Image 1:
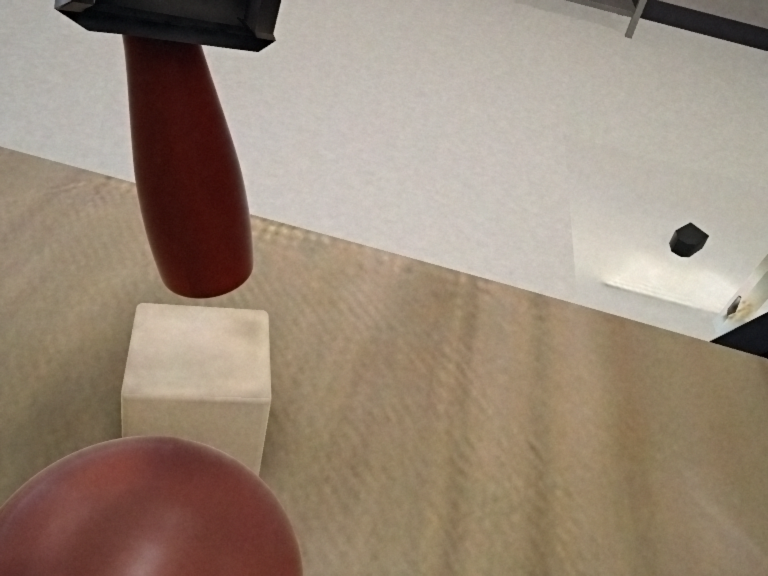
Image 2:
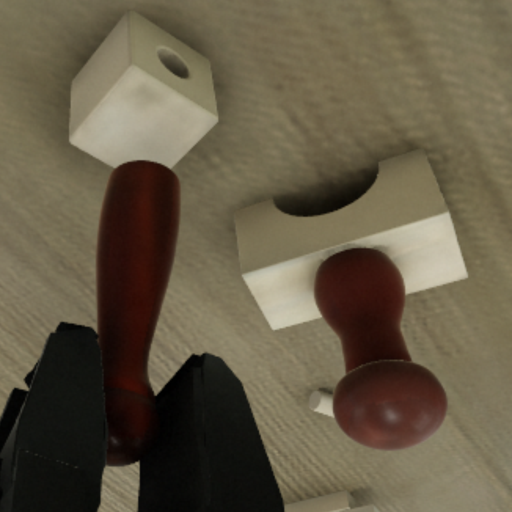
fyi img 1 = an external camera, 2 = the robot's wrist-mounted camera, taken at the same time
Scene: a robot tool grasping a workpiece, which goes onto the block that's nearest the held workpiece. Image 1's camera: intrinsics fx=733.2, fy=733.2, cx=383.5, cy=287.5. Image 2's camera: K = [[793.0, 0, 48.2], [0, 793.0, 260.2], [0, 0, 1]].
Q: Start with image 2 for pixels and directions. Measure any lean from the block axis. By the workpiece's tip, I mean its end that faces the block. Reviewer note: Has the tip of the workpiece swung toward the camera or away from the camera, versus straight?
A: The tip has swung 11° toward the camera.
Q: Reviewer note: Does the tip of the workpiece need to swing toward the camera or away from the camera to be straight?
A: The tip needs to swing 11° away from the camera.
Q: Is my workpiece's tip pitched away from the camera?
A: No.
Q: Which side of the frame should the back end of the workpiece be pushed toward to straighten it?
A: Right
